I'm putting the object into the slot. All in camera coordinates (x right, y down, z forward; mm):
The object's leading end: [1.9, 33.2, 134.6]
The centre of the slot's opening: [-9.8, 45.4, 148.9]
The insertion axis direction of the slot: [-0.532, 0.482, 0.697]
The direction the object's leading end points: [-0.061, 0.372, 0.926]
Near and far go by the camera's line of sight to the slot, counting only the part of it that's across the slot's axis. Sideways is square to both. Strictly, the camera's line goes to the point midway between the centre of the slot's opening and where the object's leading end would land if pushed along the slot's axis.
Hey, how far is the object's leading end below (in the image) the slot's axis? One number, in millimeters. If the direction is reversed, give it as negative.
-1.6
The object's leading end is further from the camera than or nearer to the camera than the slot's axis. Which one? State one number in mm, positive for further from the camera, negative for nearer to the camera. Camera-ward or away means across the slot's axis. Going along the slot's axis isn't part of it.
1.0
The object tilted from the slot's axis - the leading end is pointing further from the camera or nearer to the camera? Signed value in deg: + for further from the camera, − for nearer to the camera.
30.7
